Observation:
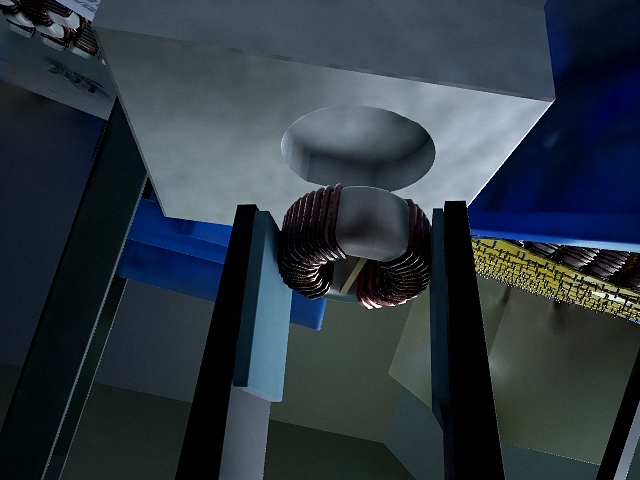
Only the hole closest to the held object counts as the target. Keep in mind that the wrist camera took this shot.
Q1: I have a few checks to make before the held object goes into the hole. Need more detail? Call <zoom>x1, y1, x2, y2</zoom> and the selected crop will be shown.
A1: <zoom>150, 70, 480, 400</zoom>
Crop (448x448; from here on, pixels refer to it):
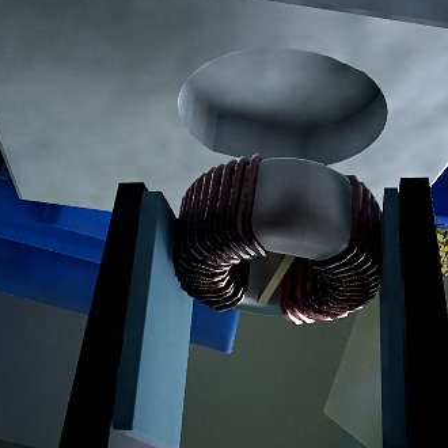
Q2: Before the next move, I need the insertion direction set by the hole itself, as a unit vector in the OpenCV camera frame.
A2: [0.10, -0.90, 0.42]
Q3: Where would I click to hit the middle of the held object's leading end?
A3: [280, 206]
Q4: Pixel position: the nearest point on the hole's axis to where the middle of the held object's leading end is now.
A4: [274, 206]
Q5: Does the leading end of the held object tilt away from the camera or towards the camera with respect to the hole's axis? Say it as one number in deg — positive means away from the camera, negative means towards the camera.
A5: 6.4
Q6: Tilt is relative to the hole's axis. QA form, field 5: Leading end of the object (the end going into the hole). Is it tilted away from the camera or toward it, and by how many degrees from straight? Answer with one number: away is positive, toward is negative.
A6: 6.4°
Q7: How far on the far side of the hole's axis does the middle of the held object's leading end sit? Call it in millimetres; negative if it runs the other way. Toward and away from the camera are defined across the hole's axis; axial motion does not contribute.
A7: 0
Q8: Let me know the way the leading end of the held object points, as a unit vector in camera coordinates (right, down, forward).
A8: [0.09, -0.85, 0.52]
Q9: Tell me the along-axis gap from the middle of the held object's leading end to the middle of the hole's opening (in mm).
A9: 20 mm
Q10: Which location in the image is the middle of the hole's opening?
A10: [281, 116]
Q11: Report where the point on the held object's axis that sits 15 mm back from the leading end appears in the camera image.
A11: [276, 277]
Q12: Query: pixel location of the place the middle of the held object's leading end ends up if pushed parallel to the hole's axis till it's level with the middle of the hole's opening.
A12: [287, 115]
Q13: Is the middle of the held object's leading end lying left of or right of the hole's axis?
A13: Right
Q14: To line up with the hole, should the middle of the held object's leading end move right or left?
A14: Left
